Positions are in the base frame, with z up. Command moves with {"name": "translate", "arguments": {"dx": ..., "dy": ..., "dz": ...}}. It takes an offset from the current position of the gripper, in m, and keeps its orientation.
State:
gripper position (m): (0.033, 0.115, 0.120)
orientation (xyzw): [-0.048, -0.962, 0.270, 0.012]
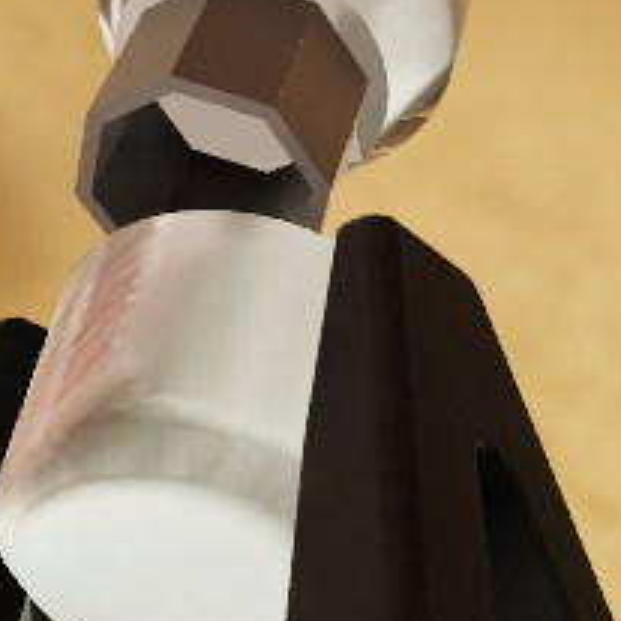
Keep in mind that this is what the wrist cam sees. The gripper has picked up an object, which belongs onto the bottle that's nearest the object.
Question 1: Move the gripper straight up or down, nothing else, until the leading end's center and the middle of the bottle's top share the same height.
{"name": "translate", "arguments": {"dx": 0.000, "dy": 0.000, "dz": -0.020}}
